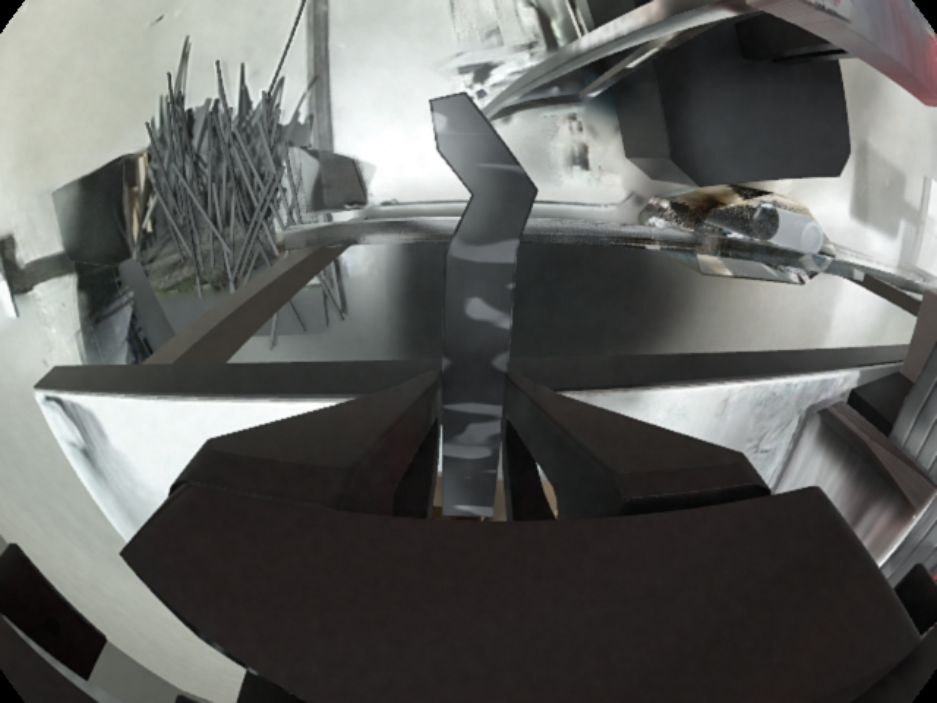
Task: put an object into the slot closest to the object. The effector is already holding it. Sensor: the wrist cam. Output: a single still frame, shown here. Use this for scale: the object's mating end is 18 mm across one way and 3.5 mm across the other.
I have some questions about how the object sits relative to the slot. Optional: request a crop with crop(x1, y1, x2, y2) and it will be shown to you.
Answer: crop(350, 330, 590, 570)
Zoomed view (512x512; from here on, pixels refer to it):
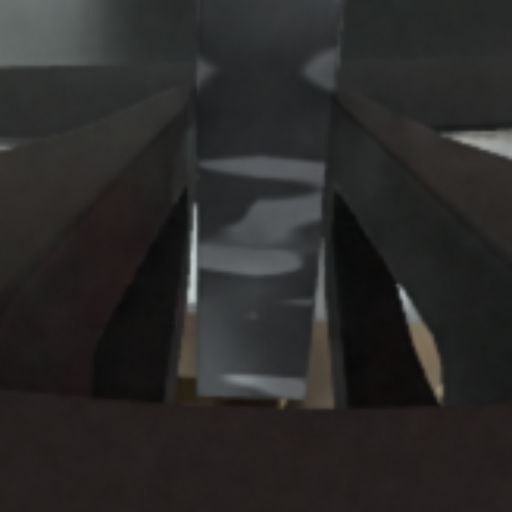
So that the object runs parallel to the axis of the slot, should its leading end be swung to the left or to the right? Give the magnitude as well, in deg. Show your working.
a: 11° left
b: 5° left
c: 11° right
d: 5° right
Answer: Leading end at (250, 392)
50 mm back along its center line: (263, 145)
If it were straight, that would be at (294, 147)
The difference has a component of 30.5 px to the left
At about 7.67 px/mm, that's 30.5 / 7.67 = 4.0 mm
Its rear end leans asin(4.0 / 50) = 5° that way, so its leading end points to the right
So: b
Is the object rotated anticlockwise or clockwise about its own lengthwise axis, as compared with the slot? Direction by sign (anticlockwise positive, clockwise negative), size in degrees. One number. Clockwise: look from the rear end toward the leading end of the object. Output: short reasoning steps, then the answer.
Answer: Across its leading end, its midline runs from (196, 389) to (304, 393)
Matched to the slot, that would run from (196, 391) to (304, 391)
So it's rolled about 3° clockwise
So: -3
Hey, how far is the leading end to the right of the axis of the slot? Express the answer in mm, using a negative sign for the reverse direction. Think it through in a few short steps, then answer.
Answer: Leading end at (250, 392), slot at (225, 391)
Gap along the axis ≈ 0.7 mm
Pushed straight in, it lands at (250, 394)
Its miss has a component of 25.3 px to the right
Scale that way ≈ 5.99 px/mm
Offset = 25.3 / 5.99 = 4.2 mm
So: 4.2
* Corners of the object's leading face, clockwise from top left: (197, 381), (304, 385), (305, 401), (196, 397)
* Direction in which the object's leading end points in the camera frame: [-0.03, 0.89, 0.45]
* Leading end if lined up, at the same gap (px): (225, 389)
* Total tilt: 5°
